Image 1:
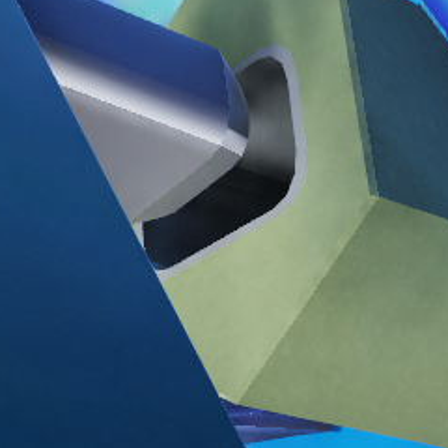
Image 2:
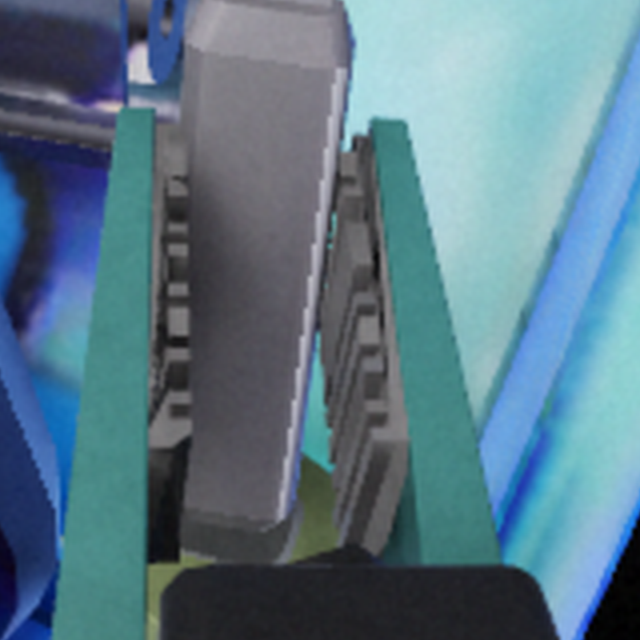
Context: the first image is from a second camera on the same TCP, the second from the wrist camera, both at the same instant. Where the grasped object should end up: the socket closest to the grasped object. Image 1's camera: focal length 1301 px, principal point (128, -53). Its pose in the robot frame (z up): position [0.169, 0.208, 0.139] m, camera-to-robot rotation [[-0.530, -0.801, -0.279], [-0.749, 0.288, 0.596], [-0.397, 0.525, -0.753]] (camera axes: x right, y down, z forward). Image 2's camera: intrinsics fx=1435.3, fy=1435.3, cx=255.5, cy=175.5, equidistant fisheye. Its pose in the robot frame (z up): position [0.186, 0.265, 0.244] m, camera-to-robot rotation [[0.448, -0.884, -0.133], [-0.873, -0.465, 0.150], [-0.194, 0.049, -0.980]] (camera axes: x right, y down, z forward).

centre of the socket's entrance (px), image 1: (212, 164)
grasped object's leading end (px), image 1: (198, 151)
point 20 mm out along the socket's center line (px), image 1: (25, 104)
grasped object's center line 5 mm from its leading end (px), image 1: (152, 135)
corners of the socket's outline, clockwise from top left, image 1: (138, 141), (282, 41), (301, 193), (144, 282)
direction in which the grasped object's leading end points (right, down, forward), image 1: [0.82, 0.36, 0.45]
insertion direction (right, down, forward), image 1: [0.81, 0.33, 0.49]
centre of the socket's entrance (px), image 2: (213, 514)
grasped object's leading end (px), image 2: (226, 505)
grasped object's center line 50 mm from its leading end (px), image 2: (256, 201)
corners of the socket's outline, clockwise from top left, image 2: (154, 459), (301, 496), (276, 573), (121, 533)
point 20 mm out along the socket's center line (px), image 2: (222, 413)
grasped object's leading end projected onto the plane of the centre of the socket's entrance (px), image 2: (225, 519)
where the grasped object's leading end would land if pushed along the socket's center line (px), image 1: (225, 160)

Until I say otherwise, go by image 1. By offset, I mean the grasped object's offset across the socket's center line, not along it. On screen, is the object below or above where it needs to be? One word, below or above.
above

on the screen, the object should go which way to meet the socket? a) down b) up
a

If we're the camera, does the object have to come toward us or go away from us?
away from us

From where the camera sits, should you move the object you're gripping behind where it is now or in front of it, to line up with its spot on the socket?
Behind

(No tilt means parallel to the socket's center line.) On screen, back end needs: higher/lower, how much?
Lower, 1.8°

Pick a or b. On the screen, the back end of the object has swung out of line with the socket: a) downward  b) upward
b

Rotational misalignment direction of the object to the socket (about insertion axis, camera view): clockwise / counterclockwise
counterclockwise

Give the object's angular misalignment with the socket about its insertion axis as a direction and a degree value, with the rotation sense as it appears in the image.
anticlockwise 5.3 deg

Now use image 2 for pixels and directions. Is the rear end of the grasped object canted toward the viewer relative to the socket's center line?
no

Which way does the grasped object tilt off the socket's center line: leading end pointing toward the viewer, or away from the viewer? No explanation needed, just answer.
toward
